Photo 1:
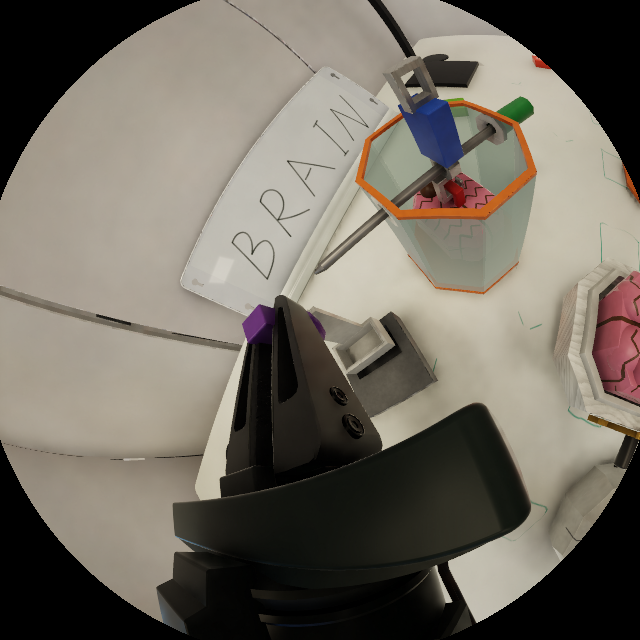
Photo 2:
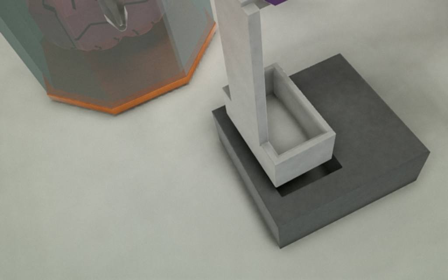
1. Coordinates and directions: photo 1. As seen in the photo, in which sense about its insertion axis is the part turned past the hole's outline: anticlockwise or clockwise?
anticlockwise

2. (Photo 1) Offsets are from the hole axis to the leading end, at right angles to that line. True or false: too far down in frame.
False

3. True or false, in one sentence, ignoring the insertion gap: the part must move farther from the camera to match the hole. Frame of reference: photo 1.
False, it must not move farther from the camera.
